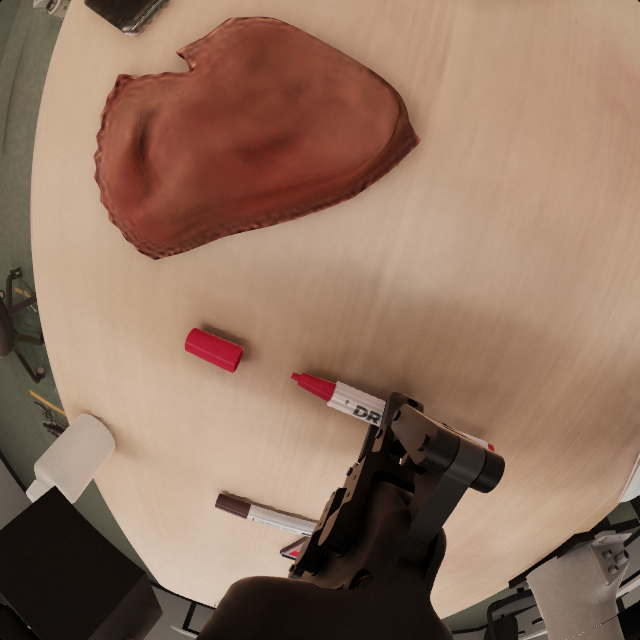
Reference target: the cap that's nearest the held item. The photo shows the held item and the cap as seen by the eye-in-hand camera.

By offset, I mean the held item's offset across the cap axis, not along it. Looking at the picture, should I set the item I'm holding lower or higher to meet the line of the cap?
lower

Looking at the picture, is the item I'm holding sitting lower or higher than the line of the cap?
higher

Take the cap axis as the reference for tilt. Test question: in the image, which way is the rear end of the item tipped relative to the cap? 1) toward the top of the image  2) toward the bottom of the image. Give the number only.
2

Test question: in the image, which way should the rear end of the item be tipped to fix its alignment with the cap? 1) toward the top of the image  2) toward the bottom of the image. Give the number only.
1

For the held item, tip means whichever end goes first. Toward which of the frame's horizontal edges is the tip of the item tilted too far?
Toward the top edge
